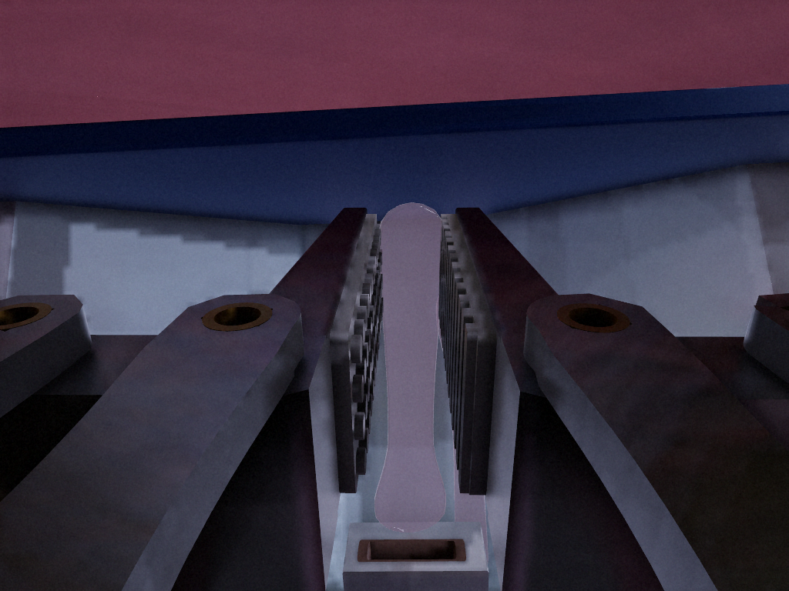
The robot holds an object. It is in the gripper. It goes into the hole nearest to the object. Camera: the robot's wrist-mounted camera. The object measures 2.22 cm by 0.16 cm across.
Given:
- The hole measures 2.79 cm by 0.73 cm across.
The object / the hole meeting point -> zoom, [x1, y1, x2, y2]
[110, 191, 510, 591]
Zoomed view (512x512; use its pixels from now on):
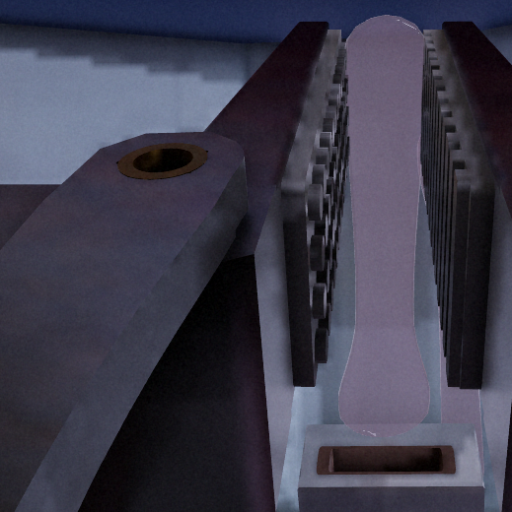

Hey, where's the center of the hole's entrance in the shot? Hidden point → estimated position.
(385, 459)

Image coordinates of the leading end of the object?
(384, 435)

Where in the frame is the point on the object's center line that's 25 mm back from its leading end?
(384, 382)

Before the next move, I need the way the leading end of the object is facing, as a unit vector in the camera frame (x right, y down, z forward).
[0.02, 0.77, 0.63]

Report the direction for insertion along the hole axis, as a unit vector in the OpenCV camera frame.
[0.04, 0.94, 0.34]

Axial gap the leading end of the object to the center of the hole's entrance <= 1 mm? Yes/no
Yes

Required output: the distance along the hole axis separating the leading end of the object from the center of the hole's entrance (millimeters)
0.6

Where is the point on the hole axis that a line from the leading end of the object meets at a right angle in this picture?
(385, 458)

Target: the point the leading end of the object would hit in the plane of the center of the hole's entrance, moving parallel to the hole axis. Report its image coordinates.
(384, 436)

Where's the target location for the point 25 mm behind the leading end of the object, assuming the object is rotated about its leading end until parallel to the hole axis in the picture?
(381, 354)

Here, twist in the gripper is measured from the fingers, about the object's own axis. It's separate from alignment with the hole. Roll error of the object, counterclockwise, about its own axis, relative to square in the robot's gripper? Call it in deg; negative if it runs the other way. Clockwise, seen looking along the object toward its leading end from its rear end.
+4

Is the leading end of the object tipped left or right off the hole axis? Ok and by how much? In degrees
1° left

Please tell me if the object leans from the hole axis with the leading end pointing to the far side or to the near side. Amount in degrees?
19° to the far side

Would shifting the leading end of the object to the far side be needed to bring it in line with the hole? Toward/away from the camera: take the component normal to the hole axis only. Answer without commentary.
No

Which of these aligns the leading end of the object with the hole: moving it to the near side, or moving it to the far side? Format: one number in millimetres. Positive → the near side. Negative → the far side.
+7.5

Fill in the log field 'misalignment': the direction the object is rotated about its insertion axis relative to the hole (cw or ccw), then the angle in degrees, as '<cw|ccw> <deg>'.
ccw 4

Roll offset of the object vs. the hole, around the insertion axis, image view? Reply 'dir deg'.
ccw 4

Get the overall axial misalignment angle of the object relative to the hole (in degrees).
19
